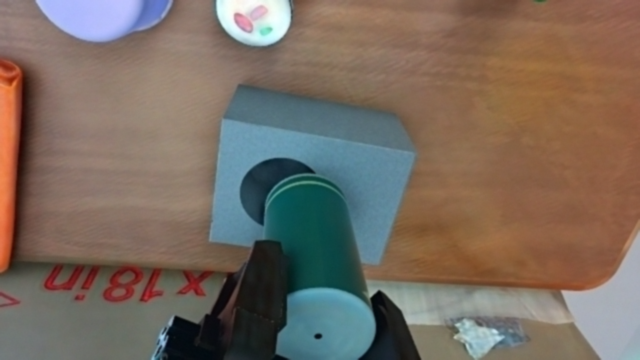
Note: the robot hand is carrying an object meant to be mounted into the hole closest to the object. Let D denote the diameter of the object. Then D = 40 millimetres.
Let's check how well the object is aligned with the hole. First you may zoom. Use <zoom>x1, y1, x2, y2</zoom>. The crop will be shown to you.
<zoom>170, 70, 460, 360</zoom>
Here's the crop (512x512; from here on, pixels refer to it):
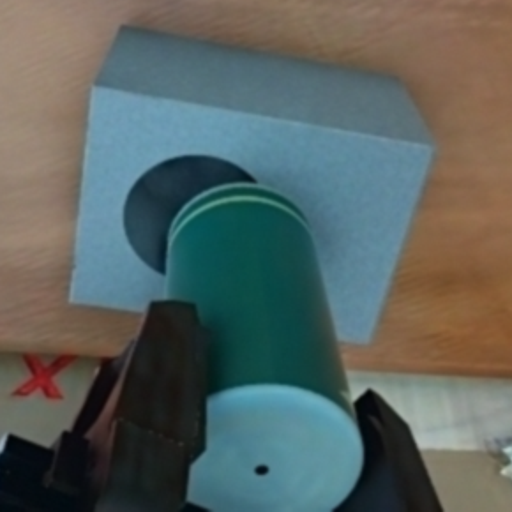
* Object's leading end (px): (240, 244)
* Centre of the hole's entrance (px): (197, 221)
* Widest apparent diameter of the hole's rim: 148 px
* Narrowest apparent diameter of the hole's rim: 127 px
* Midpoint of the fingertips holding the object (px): (258, 378)
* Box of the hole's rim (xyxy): [123, 154, 271, 282]
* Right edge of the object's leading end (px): (312, 245)
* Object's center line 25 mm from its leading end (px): (245, 300)
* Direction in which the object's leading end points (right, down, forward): [-0.07, -0.49, 0.87]
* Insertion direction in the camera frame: [-0.03, -0.47, 0.88]
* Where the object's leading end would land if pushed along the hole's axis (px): (240, 240)

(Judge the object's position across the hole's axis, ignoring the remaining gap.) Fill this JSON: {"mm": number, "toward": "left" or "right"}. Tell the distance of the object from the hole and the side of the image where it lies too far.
{"mm": 12, "toward": "right"}

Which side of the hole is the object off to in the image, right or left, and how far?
Right, 12 mm

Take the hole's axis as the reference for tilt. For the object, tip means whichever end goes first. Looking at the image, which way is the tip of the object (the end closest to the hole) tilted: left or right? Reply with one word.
left

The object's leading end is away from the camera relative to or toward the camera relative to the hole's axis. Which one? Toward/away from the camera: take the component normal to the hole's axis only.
Away

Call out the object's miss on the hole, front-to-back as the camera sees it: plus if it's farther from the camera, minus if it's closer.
+6 mm
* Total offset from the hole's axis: 13 mm
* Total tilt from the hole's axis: 3°
